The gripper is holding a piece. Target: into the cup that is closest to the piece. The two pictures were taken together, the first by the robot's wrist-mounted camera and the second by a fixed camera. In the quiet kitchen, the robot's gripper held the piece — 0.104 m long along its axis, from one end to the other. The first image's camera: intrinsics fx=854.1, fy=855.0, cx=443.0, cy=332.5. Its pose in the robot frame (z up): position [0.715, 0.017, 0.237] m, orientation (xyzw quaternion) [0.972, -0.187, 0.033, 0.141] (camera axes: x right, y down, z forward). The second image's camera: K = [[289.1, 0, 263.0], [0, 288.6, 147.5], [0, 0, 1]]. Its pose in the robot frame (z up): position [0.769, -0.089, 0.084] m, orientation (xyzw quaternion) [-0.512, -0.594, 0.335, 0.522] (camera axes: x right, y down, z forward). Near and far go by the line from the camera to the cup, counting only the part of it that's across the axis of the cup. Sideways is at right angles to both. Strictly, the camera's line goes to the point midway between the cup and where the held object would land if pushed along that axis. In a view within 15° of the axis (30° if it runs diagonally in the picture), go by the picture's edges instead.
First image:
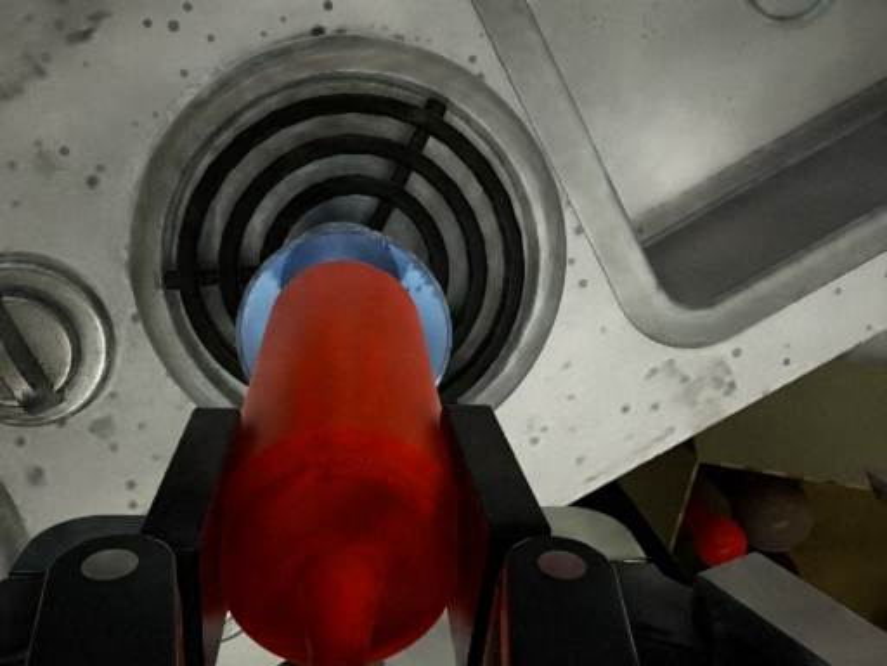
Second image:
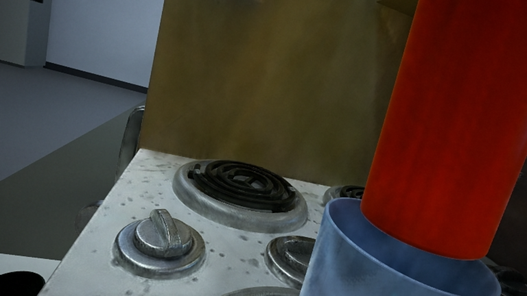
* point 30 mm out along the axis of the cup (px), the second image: (446, 143)
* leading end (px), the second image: (416, 228)
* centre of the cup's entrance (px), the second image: (404, 237)

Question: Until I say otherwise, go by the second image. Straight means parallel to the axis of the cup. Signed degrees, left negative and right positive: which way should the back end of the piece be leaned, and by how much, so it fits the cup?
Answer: +5°
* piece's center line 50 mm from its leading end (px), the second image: (475, 53)
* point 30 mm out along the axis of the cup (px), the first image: (346, 378)
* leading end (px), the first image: (345, 332)
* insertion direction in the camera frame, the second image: [-0.28, 0.93, 0.23]
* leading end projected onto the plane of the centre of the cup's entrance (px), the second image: (411, 240)
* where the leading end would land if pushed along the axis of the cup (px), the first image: (344, 327)
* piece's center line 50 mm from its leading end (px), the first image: (342, 436)
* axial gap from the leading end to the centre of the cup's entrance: 4.1 mm
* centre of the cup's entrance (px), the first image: (345, 336)

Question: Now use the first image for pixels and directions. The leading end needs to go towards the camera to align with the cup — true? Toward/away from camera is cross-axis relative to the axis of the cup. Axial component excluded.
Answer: no

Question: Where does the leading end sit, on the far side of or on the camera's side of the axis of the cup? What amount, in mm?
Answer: camera's side, 2.1 mm

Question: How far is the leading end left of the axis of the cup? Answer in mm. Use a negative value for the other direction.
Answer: 0.1
